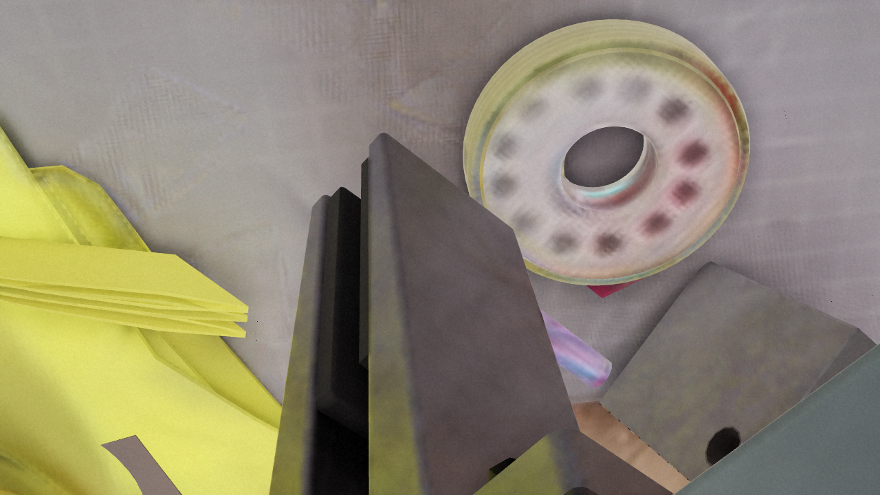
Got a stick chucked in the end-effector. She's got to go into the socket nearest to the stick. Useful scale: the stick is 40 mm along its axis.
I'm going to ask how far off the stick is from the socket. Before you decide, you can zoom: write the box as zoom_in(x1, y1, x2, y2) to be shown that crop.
zoom_in(510, 225, 780, 495)
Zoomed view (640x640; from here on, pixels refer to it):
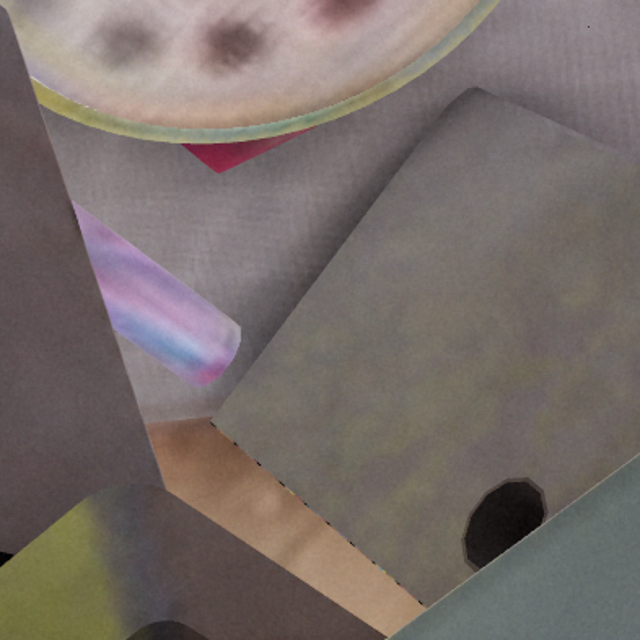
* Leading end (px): [214, 354]
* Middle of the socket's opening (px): [503, 526]
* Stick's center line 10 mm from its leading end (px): [123, 287]
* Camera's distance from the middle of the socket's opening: 20.6 cm
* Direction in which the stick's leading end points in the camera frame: [0.75, 0.55, 0.37]
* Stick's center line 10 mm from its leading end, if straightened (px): [124, 288]
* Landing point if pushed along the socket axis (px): [513, 573]
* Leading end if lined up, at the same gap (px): [209, 308]
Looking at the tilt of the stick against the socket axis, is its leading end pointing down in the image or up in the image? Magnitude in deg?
0 degrees
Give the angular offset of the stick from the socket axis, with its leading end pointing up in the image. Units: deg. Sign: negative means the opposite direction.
0
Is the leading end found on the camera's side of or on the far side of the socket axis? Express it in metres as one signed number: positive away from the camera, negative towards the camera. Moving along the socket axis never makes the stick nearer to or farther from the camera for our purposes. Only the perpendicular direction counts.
-0.0042
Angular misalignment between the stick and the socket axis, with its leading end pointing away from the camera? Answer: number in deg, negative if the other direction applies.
-1
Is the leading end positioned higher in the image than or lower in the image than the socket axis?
Lower
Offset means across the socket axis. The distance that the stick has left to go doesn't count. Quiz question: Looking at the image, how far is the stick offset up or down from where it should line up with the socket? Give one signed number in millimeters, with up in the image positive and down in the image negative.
-2.7 mm
